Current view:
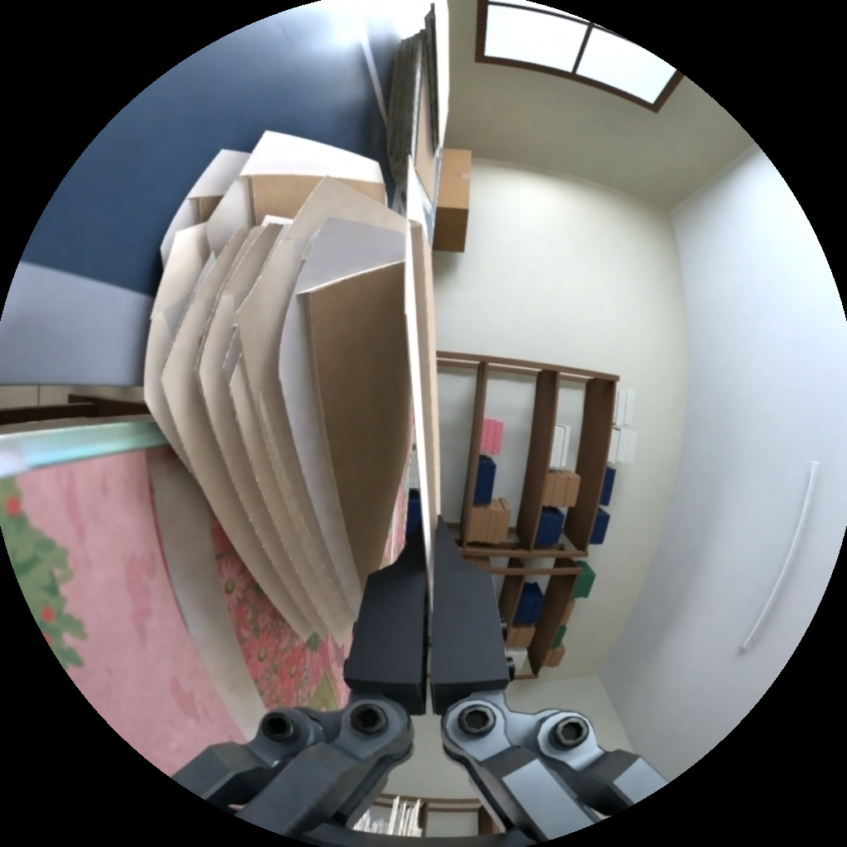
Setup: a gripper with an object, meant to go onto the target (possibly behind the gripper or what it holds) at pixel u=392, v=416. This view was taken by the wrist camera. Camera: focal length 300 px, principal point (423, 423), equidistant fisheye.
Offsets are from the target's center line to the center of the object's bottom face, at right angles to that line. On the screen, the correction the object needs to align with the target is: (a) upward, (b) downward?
(b) downward
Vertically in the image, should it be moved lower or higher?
Lower
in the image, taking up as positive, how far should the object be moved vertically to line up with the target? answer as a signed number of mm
-2.0 mm
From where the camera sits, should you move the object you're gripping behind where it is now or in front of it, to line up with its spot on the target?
Behind
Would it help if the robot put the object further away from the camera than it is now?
Yes
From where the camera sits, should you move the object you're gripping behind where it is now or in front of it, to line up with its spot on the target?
Behind
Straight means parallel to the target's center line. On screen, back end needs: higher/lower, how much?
Lower, 7°
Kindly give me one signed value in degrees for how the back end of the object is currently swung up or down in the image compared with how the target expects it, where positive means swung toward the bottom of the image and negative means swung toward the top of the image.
-7°
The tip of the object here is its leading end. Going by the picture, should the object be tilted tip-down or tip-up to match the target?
tip-up
